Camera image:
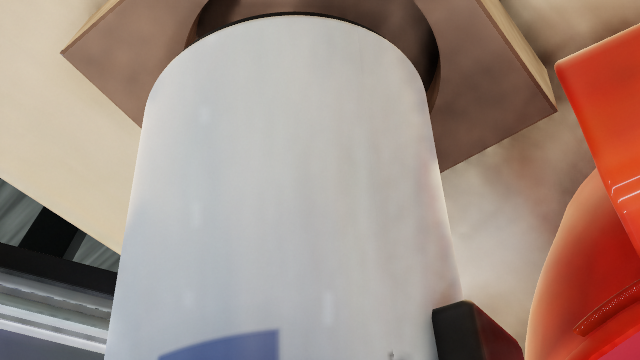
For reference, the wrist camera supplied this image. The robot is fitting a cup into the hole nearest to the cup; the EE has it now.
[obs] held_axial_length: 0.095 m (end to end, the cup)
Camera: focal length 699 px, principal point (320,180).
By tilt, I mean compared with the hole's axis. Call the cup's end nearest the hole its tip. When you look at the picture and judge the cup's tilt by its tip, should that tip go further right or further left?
The tip should go further right.
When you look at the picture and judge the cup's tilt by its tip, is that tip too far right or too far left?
The tip is too far left.
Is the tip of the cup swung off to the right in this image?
No.
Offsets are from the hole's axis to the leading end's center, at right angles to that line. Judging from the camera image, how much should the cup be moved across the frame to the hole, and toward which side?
3.6 mm toward the right
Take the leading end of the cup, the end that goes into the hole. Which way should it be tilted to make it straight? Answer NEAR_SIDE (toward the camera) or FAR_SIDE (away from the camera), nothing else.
FAR_SIDE
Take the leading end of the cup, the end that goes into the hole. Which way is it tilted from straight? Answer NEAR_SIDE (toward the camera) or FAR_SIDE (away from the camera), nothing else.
NEAR_SIDE
